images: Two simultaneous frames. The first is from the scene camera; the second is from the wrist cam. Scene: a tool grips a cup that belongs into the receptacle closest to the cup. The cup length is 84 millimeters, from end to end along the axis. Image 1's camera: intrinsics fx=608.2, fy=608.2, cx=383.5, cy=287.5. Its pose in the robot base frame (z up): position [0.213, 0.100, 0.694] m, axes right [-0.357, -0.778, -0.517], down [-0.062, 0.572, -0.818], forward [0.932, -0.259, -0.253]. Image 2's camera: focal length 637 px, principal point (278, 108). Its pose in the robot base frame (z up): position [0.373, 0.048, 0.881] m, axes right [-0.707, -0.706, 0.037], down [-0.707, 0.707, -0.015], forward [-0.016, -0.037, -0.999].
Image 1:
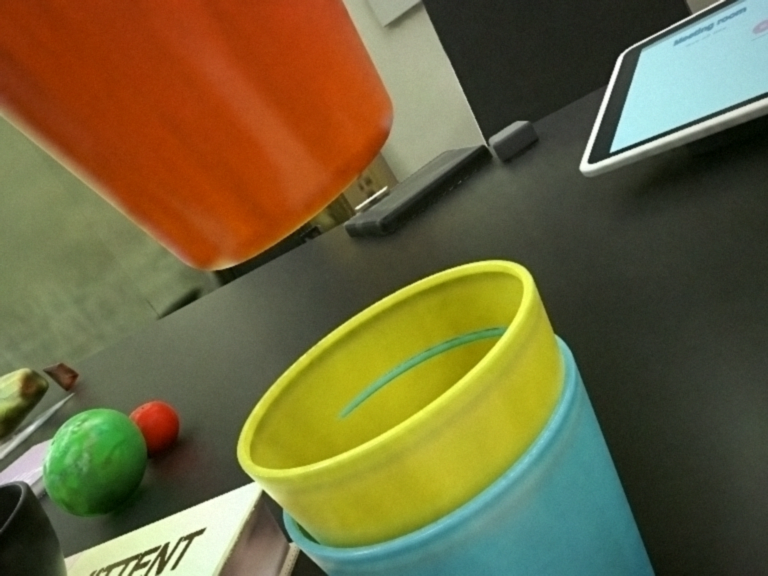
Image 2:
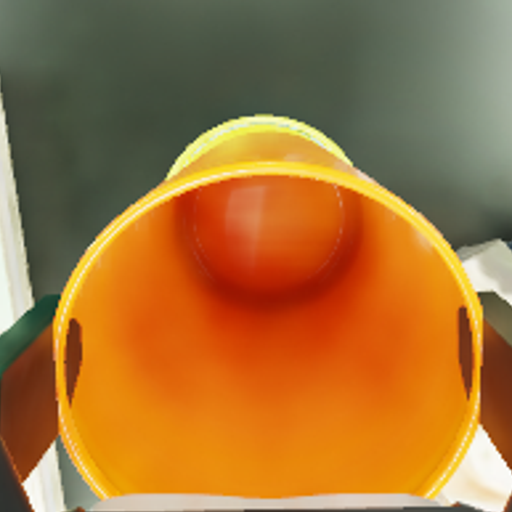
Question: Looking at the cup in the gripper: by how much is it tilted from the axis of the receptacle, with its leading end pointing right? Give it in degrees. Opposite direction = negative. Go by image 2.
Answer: +1
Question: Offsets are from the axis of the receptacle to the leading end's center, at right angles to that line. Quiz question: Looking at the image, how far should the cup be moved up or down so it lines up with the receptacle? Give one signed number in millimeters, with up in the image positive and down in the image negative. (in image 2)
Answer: -7.3 mm
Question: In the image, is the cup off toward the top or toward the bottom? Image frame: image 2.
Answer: Top
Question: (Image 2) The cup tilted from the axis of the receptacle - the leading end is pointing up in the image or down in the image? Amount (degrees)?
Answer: 10° up
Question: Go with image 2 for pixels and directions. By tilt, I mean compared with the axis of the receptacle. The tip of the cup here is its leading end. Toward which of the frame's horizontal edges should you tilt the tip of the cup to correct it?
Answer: Toward the bottom edge
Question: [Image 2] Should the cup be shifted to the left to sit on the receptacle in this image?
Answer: Yes
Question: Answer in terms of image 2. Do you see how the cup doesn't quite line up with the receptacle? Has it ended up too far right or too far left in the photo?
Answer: It's ended up too far right.
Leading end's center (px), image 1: (300, 196)
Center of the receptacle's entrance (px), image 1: (378, 352)
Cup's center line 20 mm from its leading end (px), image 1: (241, 123)
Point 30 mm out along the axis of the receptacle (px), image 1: (307, 244)
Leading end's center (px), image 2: (267, 219)
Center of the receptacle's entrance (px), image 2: (263, 222)
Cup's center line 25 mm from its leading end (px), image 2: (268, 250)
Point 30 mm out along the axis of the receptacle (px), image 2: (264, 237)
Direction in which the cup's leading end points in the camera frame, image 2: [-0.02, -0.16, 0.99]
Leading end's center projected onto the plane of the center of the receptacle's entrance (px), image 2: (265, 202)
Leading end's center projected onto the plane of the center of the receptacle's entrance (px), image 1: (390, 335)
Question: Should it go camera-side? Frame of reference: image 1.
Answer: Yes.
